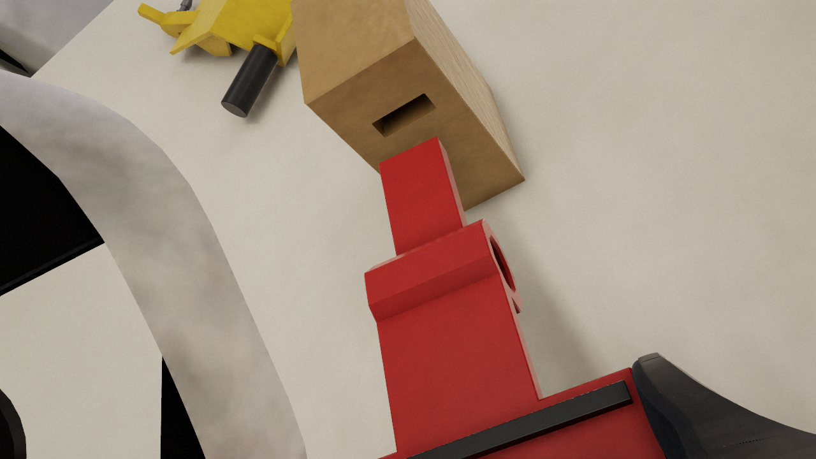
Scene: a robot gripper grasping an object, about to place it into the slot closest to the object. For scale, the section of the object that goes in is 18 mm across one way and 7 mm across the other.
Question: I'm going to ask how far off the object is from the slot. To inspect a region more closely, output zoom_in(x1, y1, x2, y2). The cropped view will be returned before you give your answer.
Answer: zoom_in(220, 0, 620, 400)
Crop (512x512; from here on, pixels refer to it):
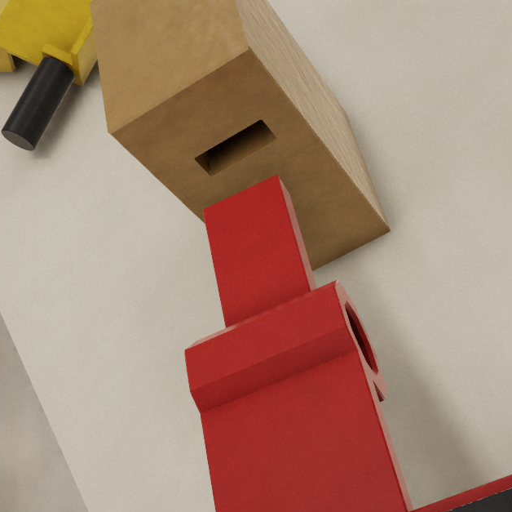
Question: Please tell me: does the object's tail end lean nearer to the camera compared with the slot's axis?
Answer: yes
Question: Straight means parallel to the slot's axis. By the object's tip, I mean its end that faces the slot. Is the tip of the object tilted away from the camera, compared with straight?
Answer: Yes
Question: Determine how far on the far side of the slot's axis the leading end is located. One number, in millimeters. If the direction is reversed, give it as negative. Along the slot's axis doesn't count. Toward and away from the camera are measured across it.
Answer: -7.0
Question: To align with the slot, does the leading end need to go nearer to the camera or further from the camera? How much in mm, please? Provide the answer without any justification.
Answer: further, 7.0 mm
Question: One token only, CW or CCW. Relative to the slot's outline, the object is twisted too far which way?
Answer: CW
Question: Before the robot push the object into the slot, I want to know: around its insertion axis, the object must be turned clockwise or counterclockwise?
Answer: Counterclockwise
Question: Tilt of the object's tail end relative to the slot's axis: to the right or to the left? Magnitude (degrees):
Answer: left, 1°
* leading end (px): (246, 201)
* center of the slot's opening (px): (235, 148)
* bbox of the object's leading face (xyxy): [201, 173, 289, 228]
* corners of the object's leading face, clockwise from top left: (201, 208), (277, 173), (289, 194), (216, 228)
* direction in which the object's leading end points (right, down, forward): [-0.16, -0.74, 0.65]
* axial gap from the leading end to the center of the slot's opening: 23.5 mm
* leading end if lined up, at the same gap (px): (254, 221)
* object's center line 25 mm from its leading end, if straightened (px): (269, 291)
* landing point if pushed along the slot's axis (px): (227, 128)
